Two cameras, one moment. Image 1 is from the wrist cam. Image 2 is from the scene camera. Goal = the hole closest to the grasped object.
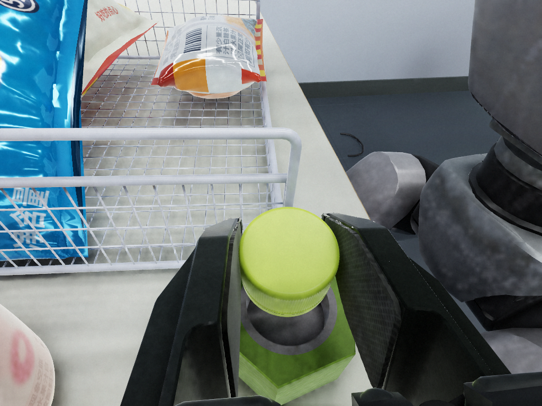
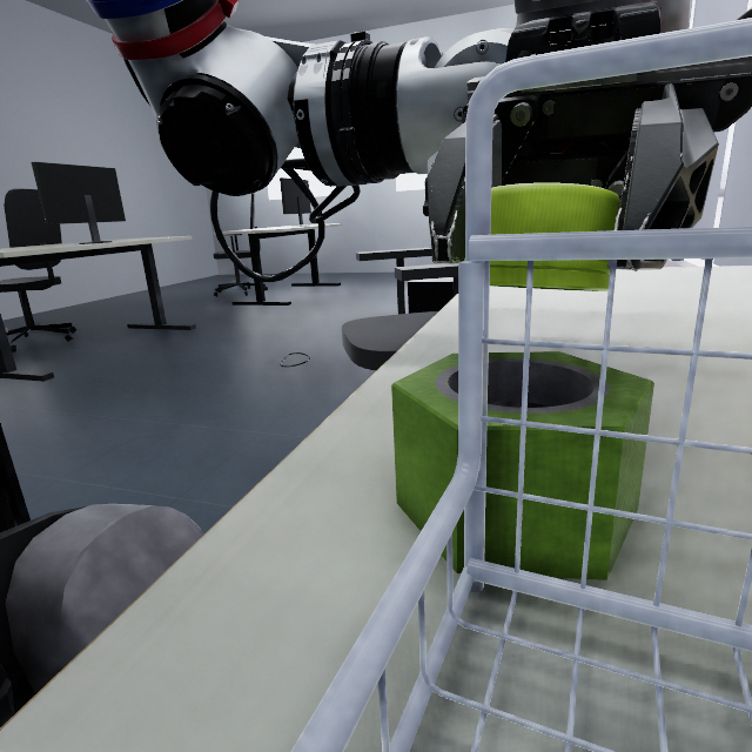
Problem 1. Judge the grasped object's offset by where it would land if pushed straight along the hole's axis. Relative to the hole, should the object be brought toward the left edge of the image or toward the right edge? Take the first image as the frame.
It should be brought toward the right edge.
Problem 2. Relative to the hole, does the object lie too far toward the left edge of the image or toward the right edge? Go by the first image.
It lies too far toward the left edge.
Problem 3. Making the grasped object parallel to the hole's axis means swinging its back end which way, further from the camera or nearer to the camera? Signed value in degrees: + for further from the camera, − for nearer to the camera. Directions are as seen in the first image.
10.0
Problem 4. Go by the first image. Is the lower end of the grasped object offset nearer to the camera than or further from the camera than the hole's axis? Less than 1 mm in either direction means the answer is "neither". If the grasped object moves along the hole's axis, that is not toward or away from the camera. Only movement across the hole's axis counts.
neither
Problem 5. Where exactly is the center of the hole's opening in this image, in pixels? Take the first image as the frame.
[287, 302]
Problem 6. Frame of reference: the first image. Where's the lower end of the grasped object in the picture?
[285, 271]
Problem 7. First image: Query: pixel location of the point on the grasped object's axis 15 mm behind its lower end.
[288, 252]
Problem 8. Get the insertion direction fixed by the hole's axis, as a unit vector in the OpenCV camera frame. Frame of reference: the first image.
[-0.04, 0.69, 0.72]
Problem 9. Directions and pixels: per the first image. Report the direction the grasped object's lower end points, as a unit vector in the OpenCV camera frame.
[-0.02, 0.56, 0.83]
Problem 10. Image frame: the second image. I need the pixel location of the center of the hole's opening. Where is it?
[518, 381]
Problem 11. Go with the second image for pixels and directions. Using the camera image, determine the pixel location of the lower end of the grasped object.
[533, 287]
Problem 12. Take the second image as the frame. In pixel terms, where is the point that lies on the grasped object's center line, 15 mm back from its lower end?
[541, 213]
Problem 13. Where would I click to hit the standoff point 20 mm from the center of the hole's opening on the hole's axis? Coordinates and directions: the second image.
[521, 293]
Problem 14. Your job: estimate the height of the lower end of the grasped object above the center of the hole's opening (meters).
0.0213 m
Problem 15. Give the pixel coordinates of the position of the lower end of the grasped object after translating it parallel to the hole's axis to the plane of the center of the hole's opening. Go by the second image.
[529, 383]
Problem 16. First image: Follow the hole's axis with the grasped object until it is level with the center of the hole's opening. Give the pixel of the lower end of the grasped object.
[281, 300]
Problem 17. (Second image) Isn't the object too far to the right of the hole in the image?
Yes
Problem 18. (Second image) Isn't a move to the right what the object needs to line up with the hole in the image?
No
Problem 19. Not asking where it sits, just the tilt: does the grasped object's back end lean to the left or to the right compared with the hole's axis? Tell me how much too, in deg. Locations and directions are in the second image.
right, 3.7 deg
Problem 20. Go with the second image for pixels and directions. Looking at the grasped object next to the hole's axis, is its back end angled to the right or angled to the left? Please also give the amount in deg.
right, 3.7 deg
